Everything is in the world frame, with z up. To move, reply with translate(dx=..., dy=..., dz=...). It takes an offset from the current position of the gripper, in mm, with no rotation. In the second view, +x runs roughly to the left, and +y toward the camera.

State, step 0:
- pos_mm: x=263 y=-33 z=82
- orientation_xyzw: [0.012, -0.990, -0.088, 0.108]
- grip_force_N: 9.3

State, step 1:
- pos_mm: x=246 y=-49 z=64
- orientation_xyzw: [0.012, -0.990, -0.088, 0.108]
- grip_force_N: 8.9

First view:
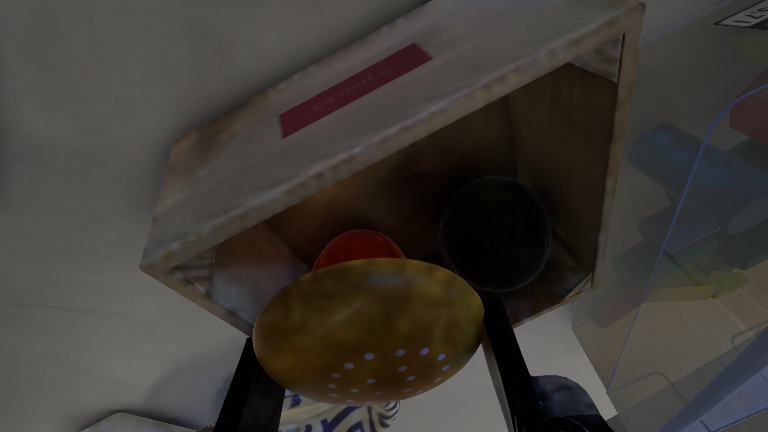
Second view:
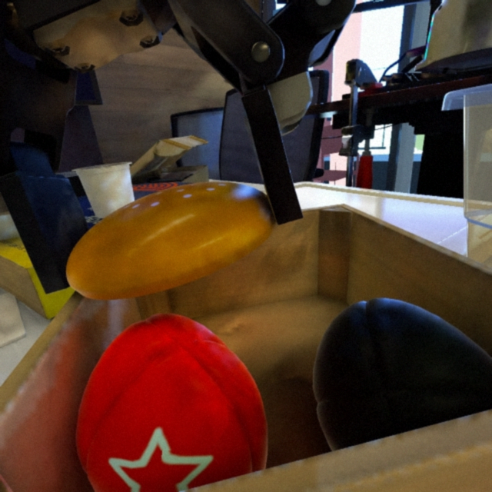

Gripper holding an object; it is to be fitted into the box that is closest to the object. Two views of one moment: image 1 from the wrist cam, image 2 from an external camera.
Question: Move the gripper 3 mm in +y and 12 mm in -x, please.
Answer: translate(dx=-12, dy=3, dz=0)
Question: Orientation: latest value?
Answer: [0.012, -0.990, -0.088, 0.108]
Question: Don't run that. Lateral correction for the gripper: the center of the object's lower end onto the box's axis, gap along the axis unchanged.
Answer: translate(dx=-30, dy=4, dz=0)
